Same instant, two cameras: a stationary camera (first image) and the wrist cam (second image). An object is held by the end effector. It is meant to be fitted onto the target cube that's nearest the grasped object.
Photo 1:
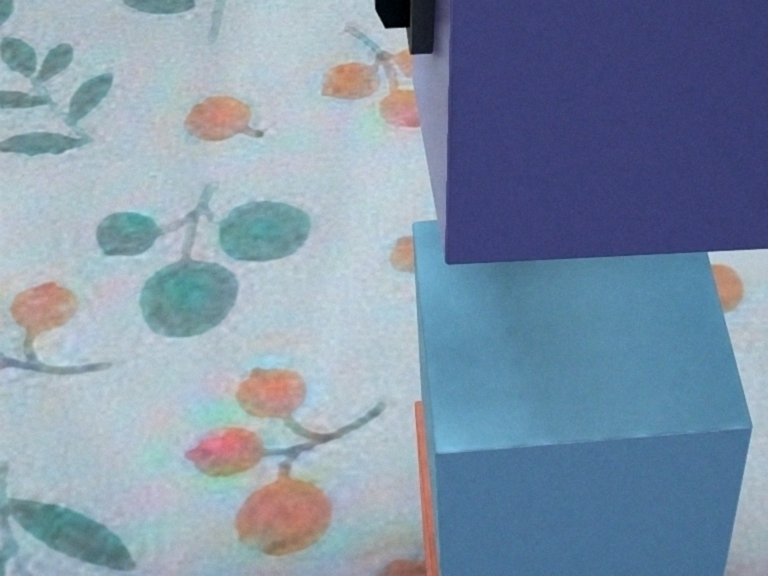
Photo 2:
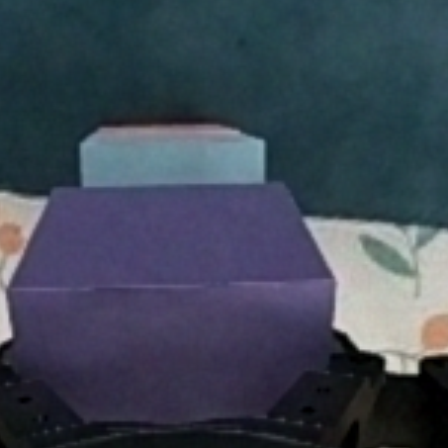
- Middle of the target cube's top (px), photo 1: (572, 317)
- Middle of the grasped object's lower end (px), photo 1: (590, 159)
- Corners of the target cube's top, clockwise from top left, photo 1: (409, 219), (694, 195), (755, 427), (434, 454)
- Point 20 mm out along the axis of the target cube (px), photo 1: (574, 259)
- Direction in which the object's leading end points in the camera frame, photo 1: [0.00, 0.79, 0.62]
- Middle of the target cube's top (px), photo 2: (175, 233)
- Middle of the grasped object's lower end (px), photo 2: (171, 288)
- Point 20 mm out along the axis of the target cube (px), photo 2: (179, 244)
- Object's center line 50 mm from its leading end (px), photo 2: (173, 374)
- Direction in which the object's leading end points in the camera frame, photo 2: [0.00, -0.38, 0.92]
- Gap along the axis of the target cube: 40.8 mm
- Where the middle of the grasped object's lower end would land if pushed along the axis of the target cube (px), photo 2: (164, 259)
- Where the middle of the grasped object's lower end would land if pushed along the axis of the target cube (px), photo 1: (583, 283)

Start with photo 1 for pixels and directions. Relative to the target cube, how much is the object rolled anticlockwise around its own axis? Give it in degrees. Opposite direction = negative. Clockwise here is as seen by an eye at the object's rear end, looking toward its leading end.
1.2

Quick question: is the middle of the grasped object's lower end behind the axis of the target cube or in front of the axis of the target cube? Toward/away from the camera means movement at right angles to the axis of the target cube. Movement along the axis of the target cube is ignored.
Behind

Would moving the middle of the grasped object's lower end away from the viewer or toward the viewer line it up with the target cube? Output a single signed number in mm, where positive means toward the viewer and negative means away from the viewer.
10.5

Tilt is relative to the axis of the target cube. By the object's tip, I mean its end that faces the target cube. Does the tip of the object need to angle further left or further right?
Further right

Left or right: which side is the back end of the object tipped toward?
Right

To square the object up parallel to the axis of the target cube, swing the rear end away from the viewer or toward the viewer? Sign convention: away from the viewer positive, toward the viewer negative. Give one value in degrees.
-10.9

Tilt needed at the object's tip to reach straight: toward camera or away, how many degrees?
Away, 10.9°
